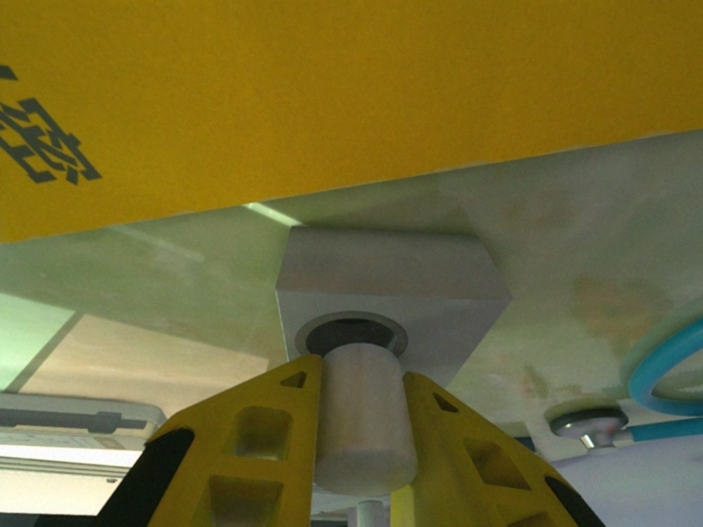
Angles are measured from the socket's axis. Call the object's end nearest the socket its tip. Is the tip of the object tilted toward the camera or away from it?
away

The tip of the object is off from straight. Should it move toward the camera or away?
toward

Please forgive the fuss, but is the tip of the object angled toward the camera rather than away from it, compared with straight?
No

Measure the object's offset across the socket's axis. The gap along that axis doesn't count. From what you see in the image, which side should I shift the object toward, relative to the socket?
The left

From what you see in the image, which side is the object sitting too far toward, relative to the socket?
The right

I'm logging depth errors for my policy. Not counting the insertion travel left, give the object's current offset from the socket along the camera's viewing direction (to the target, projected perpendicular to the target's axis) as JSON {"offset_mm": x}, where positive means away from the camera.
{"offset_mm": 9.4}

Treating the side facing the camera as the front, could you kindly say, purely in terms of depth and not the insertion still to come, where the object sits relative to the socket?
Behind it
